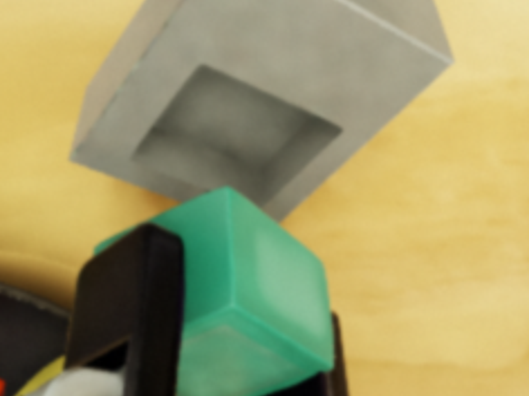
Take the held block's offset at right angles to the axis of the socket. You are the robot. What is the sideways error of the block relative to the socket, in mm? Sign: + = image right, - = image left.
-4 mm
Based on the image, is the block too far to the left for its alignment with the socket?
Yes
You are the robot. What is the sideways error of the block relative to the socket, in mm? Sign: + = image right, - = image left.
-4 mm
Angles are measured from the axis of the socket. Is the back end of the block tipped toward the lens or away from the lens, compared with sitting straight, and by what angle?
Away from the lens, 2.9°
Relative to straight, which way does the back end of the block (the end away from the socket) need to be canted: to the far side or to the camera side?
Camera side
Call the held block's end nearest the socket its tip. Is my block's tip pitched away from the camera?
No.
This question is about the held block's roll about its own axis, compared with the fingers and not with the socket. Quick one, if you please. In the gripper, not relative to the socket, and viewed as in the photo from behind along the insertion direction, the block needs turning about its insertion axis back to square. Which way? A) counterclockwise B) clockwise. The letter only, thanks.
A
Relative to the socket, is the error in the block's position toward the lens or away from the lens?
Toward the lens
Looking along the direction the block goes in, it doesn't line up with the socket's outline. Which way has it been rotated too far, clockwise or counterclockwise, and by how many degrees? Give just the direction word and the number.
clockwise 23.4
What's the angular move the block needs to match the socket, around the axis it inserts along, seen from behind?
23.4 degrees counterclockwise
